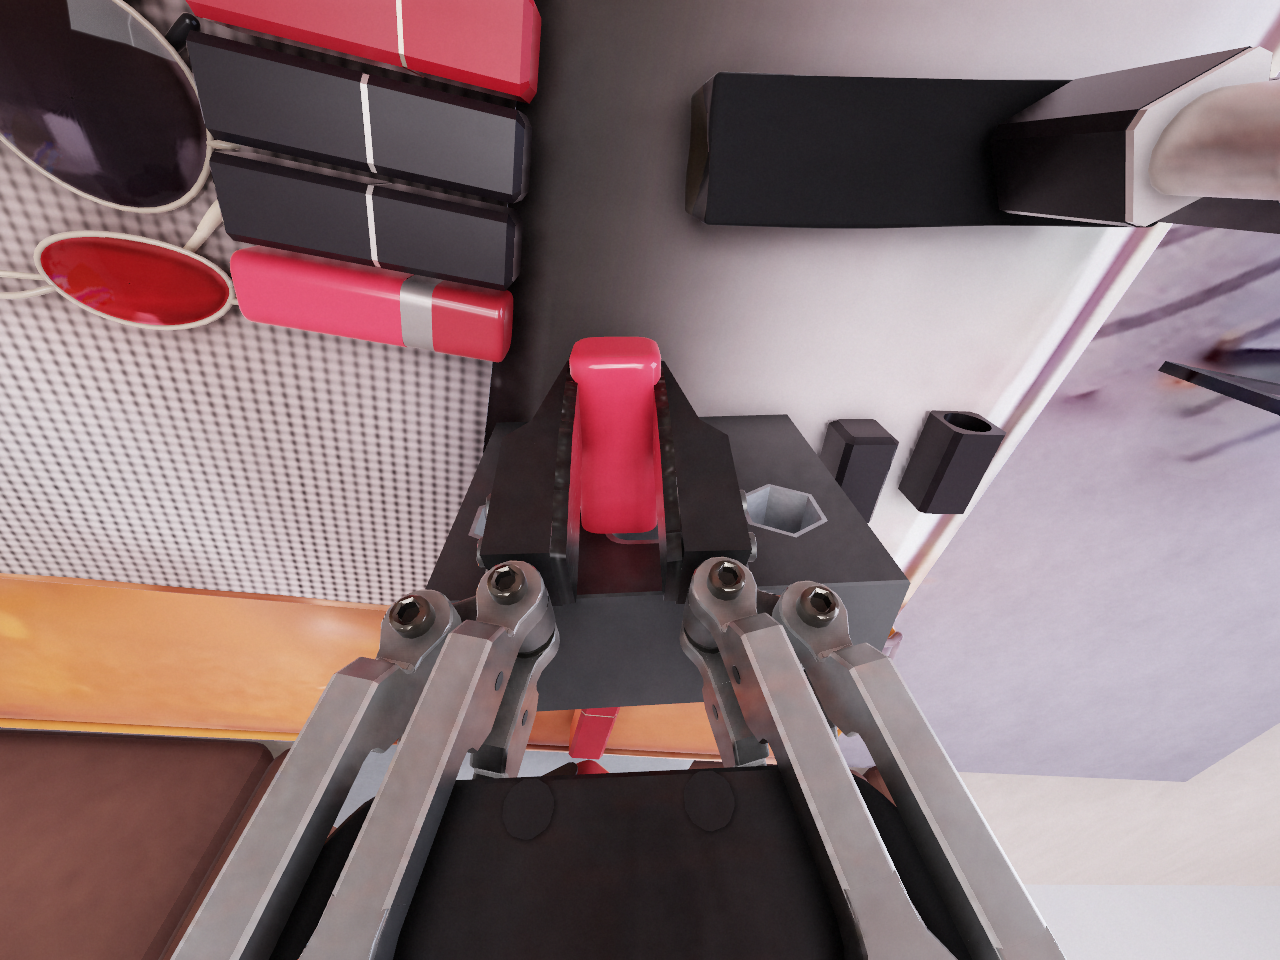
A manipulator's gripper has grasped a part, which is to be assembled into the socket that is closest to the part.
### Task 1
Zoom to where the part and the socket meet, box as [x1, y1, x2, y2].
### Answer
[490, 280, 850, 640]
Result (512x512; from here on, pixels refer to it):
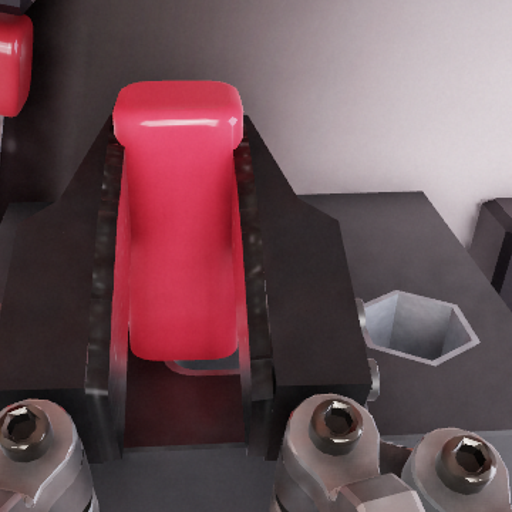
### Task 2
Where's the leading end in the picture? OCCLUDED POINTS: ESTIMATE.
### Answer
(184, 328)
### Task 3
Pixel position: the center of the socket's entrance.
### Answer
(226, 332)
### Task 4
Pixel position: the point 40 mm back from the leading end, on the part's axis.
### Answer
(179, 130)
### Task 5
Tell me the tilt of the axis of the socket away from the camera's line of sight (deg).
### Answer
53°
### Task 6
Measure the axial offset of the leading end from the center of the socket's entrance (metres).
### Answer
0.003 m
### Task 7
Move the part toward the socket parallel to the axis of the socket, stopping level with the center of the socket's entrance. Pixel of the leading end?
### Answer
(184, 339)
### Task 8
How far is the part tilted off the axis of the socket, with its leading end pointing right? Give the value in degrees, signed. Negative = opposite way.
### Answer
0
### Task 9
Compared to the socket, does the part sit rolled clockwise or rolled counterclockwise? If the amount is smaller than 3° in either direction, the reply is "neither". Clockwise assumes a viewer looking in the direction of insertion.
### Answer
neither
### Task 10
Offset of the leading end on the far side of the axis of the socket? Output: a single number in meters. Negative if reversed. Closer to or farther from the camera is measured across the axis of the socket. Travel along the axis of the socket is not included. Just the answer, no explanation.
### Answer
-0.002
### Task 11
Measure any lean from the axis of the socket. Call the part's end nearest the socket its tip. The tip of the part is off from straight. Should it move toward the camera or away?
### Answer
away
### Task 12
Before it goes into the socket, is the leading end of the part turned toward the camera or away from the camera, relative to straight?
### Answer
toward
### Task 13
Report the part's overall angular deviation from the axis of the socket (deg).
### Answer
2°
